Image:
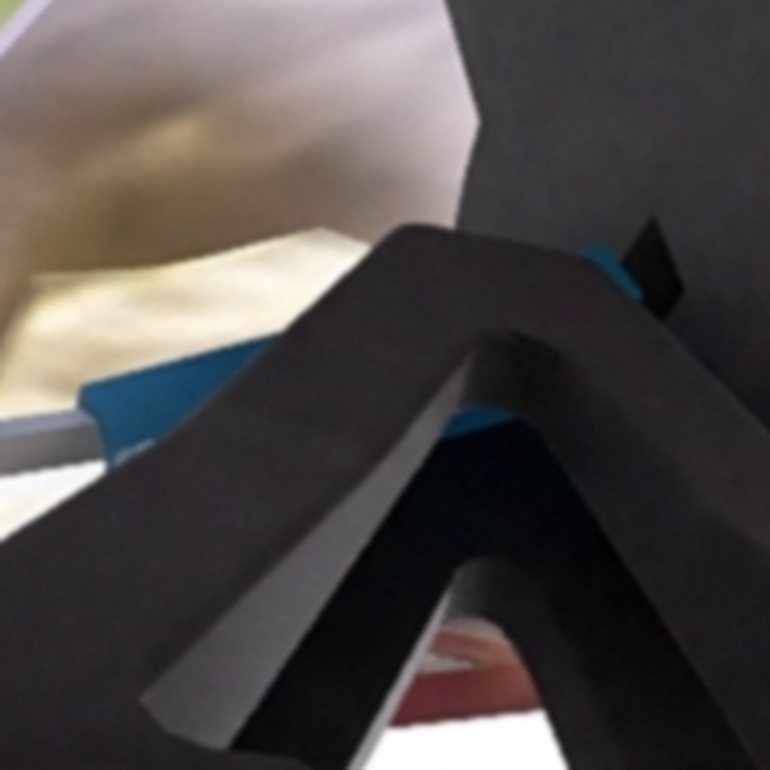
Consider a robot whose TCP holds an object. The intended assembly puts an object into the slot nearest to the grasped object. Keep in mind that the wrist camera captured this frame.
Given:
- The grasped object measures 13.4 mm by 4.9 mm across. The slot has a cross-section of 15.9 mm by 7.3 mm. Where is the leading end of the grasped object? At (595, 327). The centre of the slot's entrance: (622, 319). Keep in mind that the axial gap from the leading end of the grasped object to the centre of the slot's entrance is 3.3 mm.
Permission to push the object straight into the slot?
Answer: No. Tilt the object's rear end 12 degrees toward the top of the picture and 13 degrees further from the camera, pivoting on its leading end. Move the object 1.9 mm further from the camera. Then slide it straight in.
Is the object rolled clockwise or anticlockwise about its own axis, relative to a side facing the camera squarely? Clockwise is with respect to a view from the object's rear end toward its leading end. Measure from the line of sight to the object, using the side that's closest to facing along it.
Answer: anticlockwise
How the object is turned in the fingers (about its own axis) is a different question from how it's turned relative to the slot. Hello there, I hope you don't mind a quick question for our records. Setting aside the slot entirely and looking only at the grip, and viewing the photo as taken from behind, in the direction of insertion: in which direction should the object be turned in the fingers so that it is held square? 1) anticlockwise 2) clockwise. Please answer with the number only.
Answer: 1
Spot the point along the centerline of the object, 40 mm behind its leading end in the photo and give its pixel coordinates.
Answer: (85, 447)
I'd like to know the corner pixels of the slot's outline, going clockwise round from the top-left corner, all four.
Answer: (654, 211), (686, 290), (591, 423), (564, 346)
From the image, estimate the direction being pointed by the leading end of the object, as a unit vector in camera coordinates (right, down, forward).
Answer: [0.74, -0.13, 0.67]
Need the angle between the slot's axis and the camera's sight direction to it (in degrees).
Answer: 59 degrees
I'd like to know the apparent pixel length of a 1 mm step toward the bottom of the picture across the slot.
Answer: 13.6
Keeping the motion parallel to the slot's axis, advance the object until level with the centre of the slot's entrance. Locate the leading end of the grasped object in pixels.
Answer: (634, 329)
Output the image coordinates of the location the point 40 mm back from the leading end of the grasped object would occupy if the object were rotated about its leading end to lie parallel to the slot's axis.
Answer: (29, 301)
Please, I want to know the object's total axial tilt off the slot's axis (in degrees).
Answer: 17 degrees
